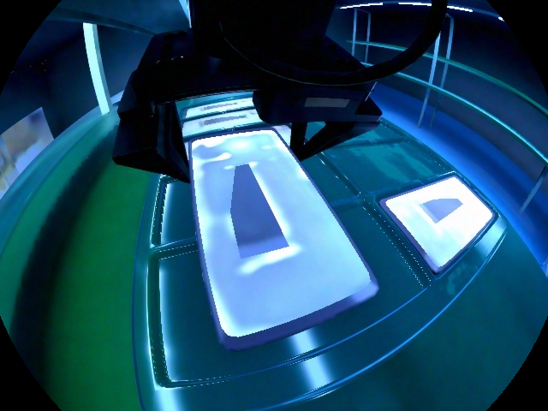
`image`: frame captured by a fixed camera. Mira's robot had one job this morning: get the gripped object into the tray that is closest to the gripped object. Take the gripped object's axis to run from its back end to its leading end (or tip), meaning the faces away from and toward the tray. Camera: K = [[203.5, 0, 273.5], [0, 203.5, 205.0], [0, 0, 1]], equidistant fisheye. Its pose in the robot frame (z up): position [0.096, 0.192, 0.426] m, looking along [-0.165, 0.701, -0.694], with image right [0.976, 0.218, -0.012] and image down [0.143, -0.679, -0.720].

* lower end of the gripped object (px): [257, 196]
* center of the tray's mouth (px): [266, 223]
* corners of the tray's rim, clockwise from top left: [164, 177], [313, 147], [429, 287], [161, 385]
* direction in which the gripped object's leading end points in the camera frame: [-0.08, 0.66, 0.75]
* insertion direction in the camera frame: [0.01, 0.72, 0.69]
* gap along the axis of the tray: 25.7 mm
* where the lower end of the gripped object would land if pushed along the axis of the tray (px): [259, 222]
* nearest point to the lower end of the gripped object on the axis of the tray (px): [264, 197]
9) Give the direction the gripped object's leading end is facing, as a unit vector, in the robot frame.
[-0.11, 0.06, -0.99]
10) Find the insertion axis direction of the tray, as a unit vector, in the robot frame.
[0.00, 0.00, -1.00]
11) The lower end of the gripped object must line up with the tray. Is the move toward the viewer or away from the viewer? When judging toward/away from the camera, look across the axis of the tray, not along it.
toward
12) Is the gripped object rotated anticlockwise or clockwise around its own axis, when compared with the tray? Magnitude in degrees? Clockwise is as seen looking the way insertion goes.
1.9° anticlockwise
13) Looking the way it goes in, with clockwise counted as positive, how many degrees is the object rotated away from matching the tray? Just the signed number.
-1.9
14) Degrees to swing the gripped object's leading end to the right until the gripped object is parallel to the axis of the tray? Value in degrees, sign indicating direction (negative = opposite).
4.8
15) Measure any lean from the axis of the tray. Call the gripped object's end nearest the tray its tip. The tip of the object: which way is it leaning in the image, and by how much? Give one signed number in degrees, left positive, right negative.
4.8°
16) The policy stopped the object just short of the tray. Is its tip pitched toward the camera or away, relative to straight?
Its tip is pitched away from the camera.
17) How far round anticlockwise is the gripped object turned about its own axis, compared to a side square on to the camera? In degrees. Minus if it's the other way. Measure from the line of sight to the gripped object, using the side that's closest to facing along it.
17.8
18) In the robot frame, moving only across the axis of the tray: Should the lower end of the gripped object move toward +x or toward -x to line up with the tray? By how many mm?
5.1 mm +x
